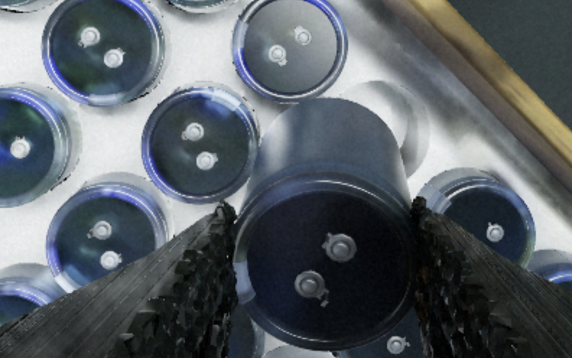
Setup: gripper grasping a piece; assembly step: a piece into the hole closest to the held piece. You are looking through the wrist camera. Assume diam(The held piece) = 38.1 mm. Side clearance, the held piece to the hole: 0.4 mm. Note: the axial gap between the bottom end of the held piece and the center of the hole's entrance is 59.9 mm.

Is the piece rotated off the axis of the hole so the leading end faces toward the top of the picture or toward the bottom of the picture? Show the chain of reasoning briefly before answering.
Leading end at (328, 164)
50 mm back along its center line: (324, 269)
If it were straight, that would be at (363, 212)
The difference has a component of 58.6 px toward the bottom of the picture
At about 5.21 px/mm, that's 58.6 / 5.21 = 11.2 mm
Its rear end leans asin(11.2 / 50) = 13° that way, so its leading end points toward the top of the picture
So: Up

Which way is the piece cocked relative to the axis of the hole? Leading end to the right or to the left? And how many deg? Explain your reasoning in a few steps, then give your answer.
Leading end at (328, 164)
50 mm back along its center line: (324, 269)
If it were straight, that would be at (363, 212)
The difference has a component of 37.2 px to the left
At about 5.19 px/mm, that's 37.2 / 5.19 = 7.2 mm
Its rear end leans asin(7.2 / 50) = 8° that way, so its leading end points to the right
So: Right, 8°
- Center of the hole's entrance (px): (376, 135)
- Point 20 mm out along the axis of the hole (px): (389, 143)
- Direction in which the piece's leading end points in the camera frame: [0.06, -0.24, 0.97]
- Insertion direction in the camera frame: [-0.09, -0.01, 1.00]
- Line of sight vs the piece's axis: 24°
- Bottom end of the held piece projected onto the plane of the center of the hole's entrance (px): (306, 133)
